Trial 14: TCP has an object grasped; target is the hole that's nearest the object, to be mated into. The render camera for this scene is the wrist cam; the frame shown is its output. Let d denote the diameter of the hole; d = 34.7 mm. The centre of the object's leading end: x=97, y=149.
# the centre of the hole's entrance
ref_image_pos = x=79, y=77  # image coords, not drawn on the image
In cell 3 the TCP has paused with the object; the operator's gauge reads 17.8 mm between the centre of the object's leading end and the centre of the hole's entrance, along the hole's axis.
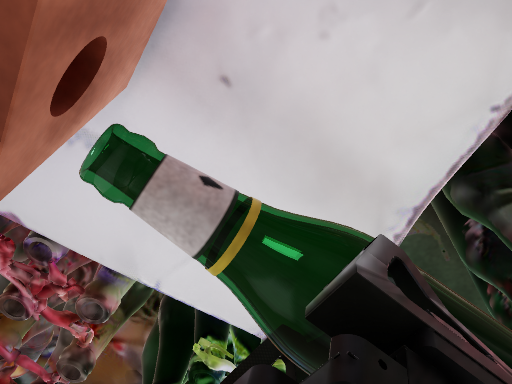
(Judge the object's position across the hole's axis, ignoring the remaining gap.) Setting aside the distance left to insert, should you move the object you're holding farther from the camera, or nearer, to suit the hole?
Nearer
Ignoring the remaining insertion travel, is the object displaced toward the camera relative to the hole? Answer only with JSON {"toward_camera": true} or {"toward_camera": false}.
{"toward_camera": false}
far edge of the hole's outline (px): x=88, y=86
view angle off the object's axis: 81 deg
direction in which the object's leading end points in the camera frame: [-0.82, -0.54, -0.18]
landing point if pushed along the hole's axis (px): x=56, y=123
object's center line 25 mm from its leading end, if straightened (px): x=152, y=183
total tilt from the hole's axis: 0 deg
